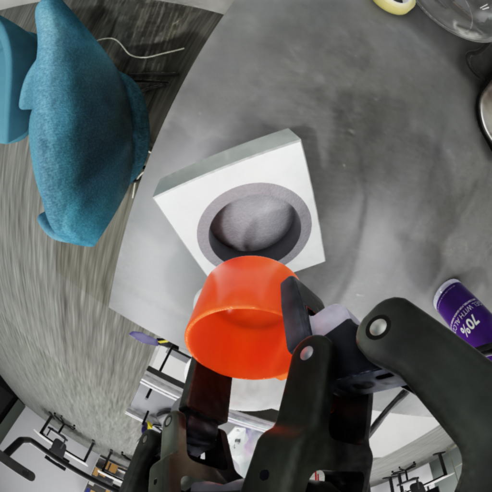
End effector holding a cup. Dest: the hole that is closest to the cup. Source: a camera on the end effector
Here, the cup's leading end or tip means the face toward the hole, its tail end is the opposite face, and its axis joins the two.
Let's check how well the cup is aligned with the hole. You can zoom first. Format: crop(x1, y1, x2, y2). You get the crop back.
crop(80, 140, 360, 420)
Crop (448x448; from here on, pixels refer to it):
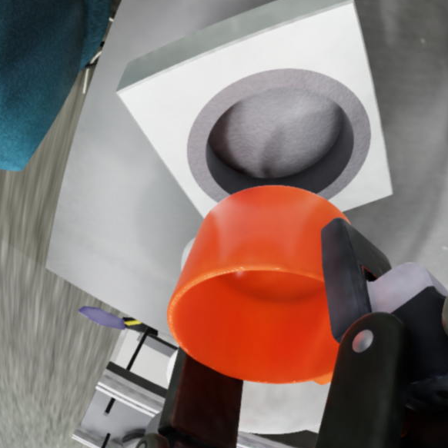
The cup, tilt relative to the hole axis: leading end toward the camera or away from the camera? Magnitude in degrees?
Away, 12°
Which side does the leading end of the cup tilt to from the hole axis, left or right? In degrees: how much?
Right, 9°
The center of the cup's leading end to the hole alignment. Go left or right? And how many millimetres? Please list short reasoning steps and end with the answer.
Leading end at (277, 247), hole at (281, 153)
Gap along the axis ≈ 35.9 mm
Pushed straight in, it lands at (264, 173)
Its miss has a component of 21.0 px left
Scale that way ≈ 2.64 px/mm
Offset = 21.0 / 2.64 = 8.0 mm
Answer: Right, 8.0 mm
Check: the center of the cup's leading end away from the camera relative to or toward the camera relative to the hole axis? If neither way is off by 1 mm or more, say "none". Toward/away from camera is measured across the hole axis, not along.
Away
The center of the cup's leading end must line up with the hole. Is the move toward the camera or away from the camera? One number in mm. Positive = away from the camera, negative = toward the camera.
-8.1
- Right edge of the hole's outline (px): (354, 138)
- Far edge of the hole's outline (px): (290, 203)
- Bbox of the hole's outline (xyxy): [206, 87, 353, 205]
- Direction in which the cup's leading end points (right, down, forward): [0.08, -0.51, 0.86]
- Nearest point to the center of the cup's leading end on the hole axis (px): (298, 226)
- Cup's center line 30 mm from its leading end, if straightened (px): (292, 331)
